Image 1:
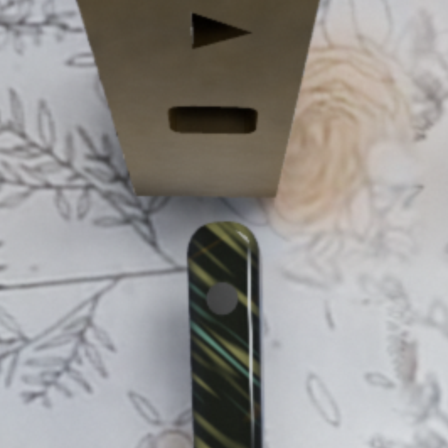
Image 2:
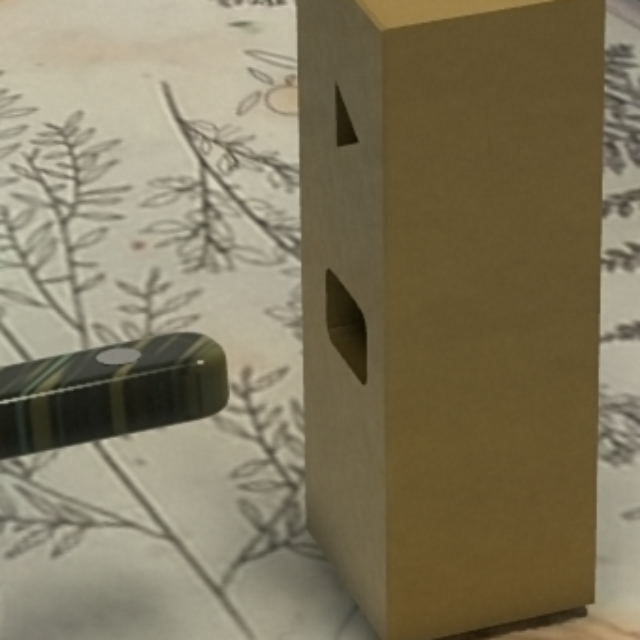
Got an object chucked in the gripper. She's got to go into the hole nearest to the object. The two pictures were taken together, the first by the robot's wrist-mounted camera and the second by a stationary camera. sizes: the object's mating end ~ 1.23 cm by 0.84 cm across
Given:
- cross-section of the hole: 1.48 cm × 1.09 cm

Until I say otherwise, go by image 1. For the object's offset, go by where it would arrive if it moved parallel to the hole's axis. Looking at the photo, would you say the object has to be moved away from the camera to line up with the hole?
No
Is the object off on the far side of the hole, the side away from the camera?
Yes
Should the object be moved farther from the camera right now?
No
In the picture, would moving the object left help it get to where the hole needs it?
Yes
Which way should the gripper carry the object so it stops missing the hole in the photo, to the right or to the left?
It should carry it to the left.
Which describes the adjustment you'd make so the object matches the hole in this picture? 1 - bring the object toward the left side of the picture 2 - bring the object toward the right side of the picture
1
